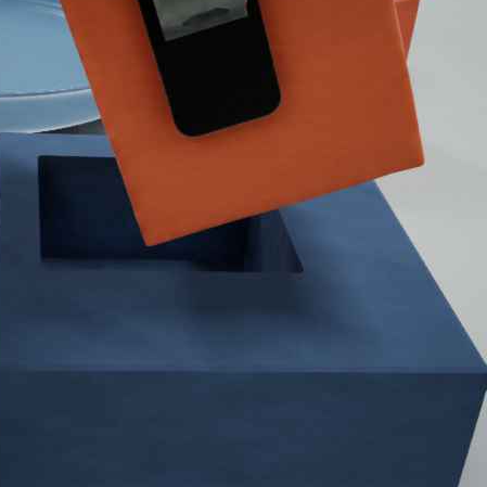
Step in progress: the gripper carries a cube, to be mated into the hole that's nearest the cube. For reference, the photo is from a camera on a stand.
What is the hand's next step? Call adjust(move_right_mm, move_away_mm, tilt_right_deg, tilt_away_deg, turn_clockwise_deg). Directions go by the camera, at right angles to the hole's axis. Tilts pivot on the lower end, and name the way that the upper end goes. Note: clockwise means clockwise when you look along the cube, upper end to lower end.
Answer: adjust(-22.7, 14.6, 20, 3, 0)
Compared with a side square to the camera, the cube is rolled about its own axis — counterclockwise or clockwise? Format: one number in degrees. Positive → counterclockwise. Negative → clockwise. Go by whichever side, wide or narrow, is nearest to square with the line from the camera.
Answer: +4.4
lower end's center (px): (260, 150)
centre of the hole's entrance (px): (160, 209)
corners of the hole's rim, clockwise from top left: (37, 155), (258, 161), (305, 273), (40, 268)
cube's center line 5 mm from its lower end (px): (255, 132)
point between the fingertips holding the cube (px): (210, 85)
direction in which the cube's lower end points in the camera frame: [0.27, 0.83, 0.48]
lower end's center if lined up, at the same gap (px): (170, 115)
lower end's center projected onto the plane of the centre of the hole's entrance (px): (246, 248)
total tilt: 20.3 degrees
